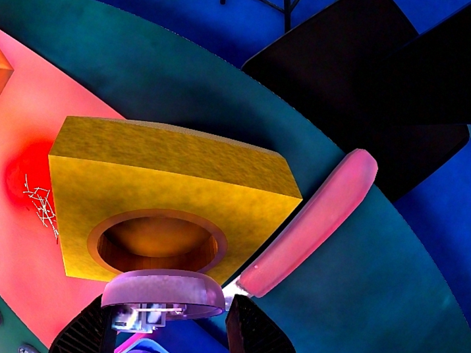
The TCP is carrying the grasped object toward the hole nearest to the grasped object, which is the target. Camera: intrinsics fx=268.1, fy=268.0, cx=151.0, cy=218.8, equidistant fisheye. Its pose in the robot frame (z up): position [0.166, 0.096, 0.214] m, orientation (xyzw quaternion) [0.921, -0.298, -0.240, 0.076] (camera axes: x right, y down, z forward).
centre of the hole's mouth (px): x=157, y=253

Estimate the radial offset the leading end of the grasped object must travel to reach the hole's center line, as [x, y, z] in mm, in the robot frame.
[2.2, 5.8, 5.2]

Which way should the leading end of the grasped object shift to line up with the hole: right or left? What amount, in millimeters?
left, 3.8 mm

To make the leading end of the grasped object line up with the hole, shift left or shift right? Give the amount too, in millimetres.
left, 3.8 mm
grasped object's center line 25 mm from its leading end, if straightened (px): x=163, y=328
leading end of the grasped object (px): x=163, y=283

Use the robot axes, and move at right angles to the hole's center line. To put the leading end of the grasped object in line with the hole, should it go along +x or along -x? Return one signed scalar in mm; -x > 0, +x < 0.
-2.2
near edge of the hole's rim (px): x=156, y=216
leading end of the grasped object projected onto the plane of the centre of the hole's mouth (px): x=163, y=259
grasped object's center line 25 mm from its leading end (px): x=162, y=330

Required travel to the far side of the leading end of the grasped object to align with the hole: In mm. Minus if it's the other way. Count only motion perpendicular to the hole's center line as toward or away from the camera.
-7.2
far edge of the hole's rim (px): x=157, y=278

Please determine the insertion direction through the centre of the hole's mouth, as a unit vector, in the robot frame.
[0.13, 0.63, -0.76]

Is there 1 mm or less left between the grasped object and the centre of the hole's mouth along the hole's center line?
no

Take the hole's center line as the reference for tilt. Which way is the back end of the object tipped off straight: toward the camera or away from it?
The back end is tipped away from the camera.
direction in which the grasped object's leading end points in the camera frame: [0.04, -0.88, 0.47]
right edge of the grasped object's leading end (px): x=215, y=283

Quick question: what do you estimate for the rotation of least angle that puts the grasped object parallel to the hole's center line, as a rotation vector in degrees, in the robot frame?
[-6, 6, 4]
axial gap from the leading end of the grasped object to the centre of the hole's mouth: 14.7 mm
